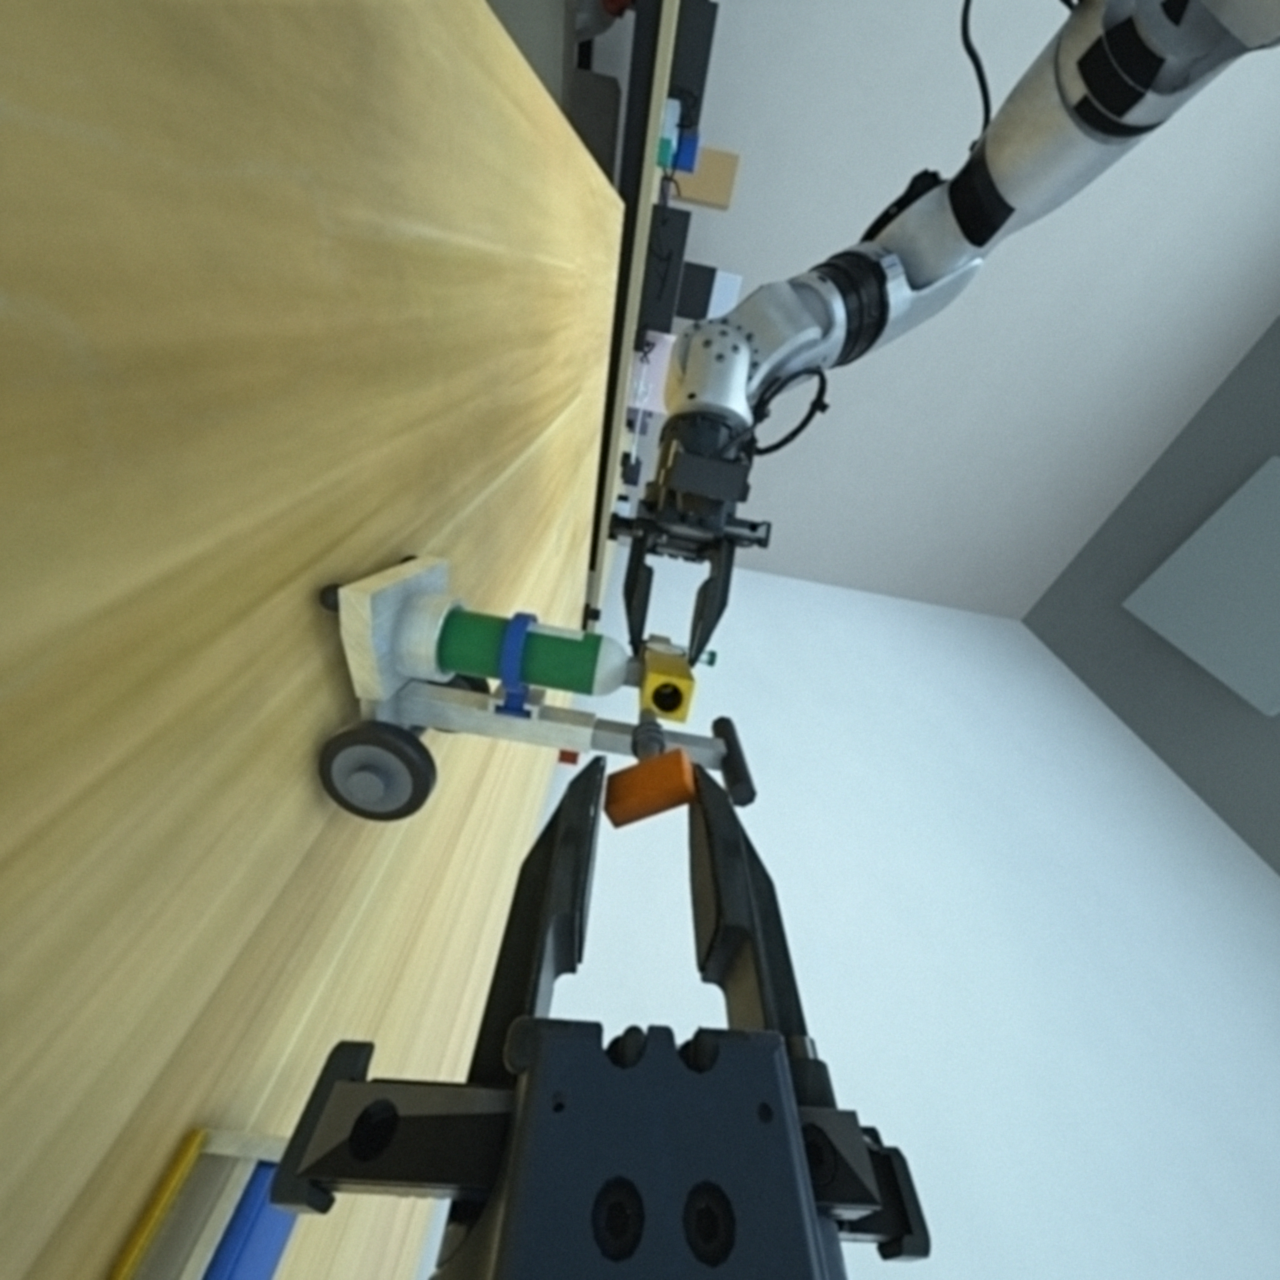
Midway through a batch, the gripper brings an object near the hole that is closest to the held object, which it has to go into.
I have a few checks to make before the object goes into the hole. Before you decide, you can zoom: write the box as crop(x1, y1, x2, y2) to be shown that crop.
crop(570, 660, 680, 770)
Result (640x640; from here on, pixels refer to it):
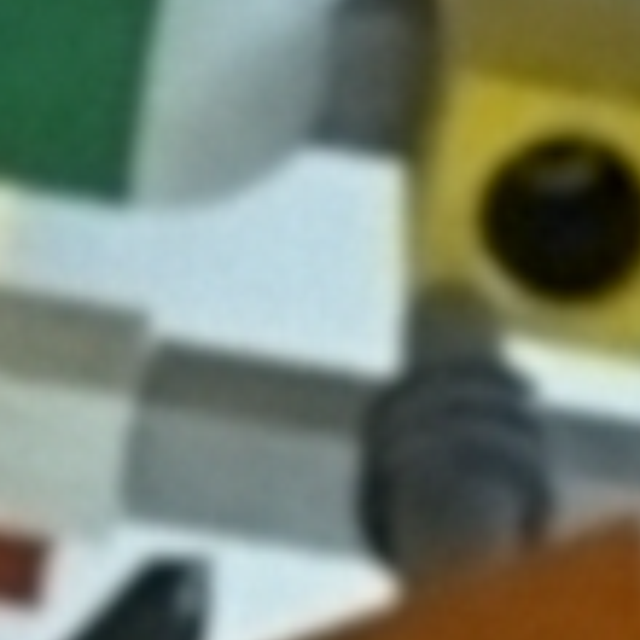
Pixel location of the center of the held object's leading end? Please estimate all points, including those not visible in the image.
(451, 290)
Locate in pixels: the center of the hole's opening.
(567, 223)
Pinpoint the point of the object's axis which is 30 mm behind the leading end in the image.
(456, 570)
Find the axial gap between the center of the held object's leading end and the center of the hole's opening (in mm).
13.5 mm
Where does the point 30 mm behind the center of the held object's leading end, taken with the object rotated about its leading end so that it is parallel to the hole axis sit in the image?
(456, 480)
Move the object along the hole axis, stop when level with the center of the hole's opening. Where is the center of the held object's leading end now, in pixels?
(449, 224)
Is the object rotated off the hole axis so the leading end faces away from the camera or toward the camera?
Toward
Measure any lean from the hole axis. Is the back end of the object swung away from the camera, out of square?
Yes
